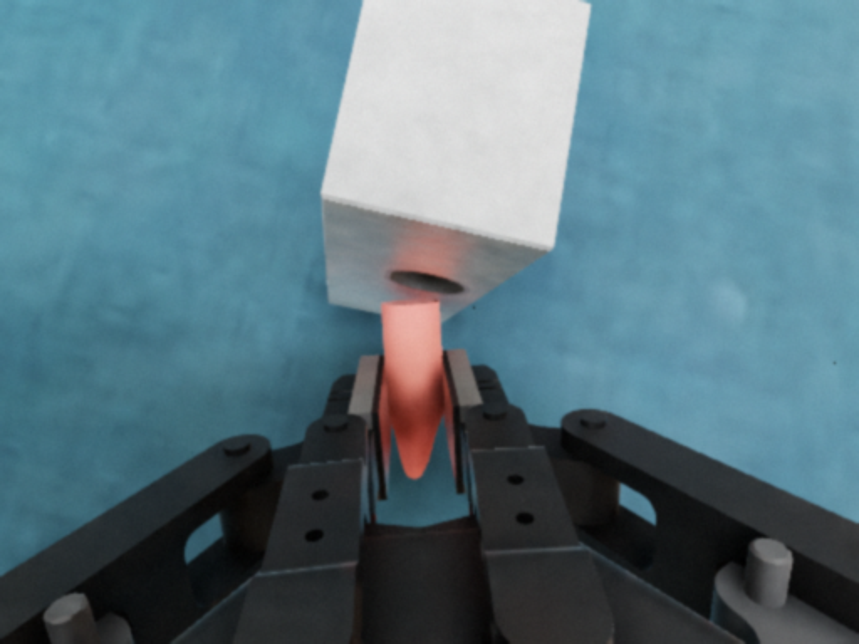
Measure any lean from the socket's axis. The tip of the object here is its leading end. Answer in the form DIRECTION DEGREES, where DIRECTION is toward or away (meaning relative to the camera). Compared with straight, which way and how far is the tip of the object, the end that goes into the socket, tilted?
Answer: toward 16

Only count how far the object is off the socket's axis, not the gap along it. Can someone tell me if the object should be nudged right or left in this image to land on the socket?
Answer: It should be nudged right.

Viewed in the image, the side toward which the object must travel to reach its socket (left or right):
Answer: Right

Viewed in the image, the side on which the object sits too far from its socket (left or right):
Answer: Left

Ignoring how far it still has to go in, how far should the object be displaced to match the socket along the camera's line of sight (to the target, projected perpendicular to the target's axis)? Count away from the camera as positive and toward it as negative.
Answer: -12.8 mm

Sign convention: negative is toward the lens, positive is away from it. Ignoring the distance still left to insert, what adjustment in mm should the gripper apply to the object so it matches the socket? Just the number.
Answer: -12.8

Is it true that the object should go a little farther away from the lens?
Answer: No

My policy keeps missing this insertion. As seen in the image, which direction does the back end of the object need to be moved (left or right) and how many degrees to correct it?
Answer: Left, 14 degrees

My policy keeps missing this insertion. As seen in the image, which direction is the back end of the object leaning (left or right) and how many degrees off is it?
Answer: Right, 14 degrees
